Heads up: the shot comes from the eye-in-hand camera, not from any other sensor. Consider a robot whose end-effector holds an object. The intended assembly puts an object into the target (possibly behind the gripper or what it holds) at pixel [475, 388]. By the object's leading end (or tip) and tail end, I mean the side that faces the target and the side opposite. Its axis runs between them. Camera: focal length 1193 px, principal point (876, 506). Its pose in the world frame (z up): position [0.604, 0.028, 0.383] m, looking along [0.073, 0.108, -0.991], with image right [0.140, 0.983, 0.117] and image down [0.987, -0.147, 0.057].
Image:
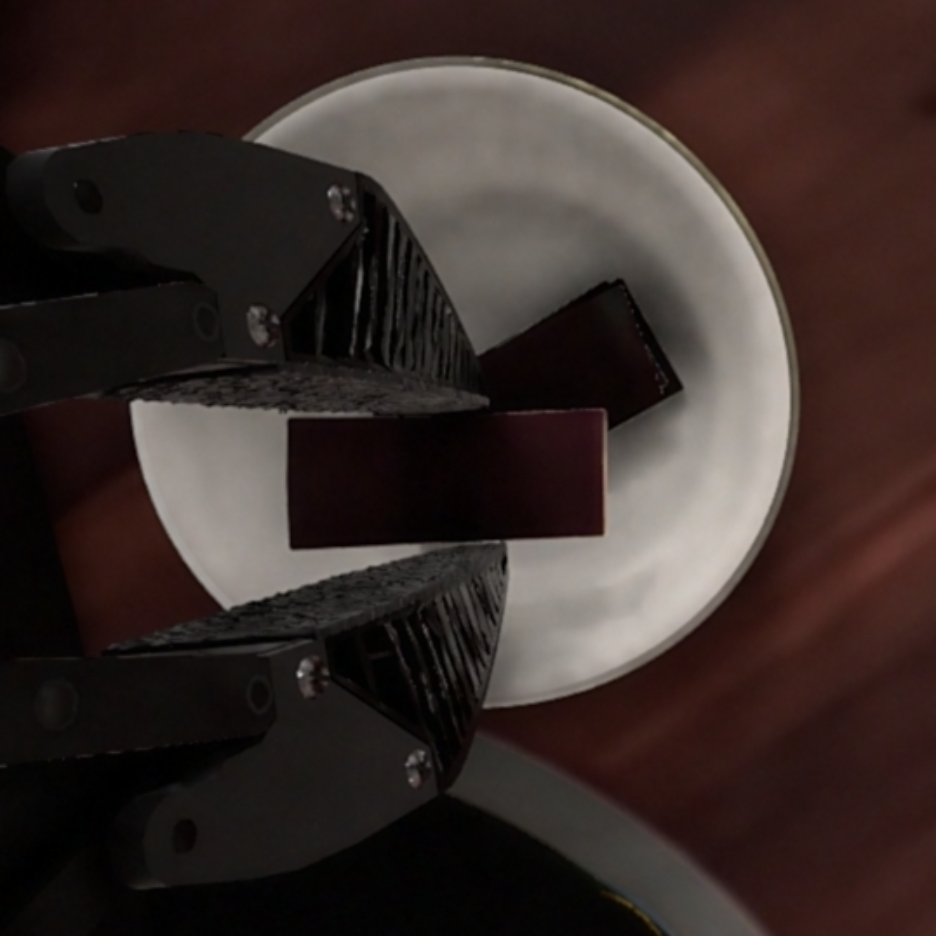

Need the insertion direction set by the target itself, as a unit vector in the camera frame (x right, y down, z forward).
[-0.12, -0.06, 0.99]
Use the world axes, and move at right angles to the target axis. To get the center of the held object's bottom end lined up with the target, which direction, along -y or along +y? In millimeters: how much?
+y, 5.7 mm
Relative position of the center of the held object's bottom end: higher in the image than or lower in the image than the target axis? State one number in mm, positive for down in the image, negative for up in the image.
15.4
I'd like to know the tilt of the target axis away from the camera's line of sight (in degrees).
12°
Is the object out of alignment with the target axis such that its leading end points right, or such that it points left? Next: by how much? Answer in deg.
0°
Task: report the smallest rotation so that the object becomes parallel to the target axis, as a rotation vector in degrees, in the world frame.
[0, 0, 0]
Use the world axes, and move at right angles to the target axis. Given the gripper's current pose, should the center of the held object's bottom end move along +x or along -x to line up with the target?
-x
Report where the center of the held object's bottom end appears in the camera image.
(451, 478)
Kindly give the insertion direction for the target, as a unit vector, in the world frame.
[0.00, 0.00, -1.00]
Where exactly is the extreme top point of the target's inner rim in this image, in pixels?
(469, 83)
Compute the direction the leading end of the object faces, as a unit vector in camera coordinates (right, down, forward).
[-0.11, -0.06, 0.99]
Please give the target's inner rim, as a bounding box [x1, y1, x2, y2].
[161, 84, 770, 677]
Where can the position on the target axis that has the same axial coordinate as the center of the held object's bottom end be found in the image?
(471, 387)
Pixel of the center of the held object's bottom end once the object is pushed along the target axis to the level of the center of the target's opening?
(456, 478)
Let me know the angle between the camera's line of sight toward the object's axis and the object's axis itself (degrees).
13°
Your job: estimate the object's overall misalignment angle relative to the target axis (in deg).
0°
